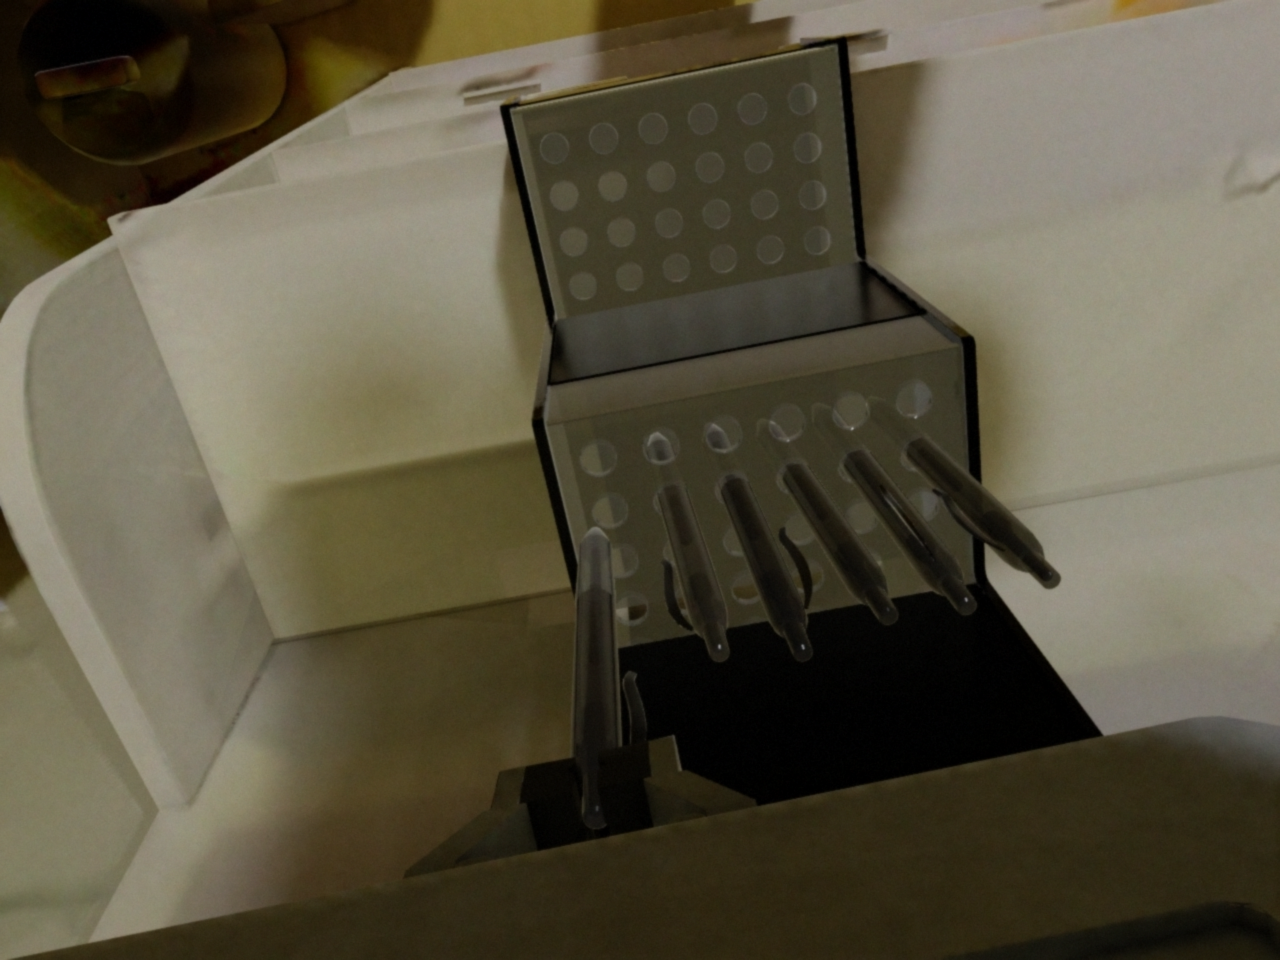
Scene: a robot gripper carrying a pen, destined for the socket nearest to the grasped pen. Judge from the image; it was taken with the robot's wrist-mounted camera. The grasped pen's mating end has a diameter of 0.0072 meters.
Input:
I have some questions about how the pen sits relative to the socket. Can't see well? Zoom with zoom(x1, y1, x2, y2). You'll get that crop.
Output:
zoom(520, 480, 650, 610)
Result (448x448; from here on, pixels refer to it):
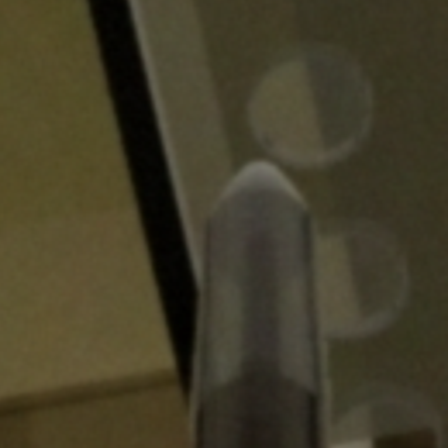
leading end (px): (260, 177)
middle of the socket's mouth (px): (310, 112)
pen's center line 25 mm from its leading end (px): (260, 283)
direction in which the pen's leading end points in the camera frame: [-0.04, -0.31, 0.95]
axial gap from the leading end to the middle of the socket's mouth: 14 mm
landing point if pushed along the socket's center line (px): (259, 110)

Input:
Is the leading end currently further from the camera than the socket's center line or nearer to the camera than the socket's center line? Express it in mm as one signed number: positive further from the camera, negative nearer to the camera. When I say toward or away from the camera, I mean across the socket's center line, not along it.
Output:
0

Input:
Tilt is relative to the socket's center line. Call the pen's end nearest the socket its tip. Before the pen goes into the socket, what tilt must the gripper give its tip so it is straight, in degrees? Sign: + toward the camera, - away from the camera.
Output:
+6.9°

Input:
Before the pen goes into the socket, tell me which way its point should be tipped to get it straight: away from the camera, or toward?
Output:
Toward
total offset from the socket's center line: 5 mm
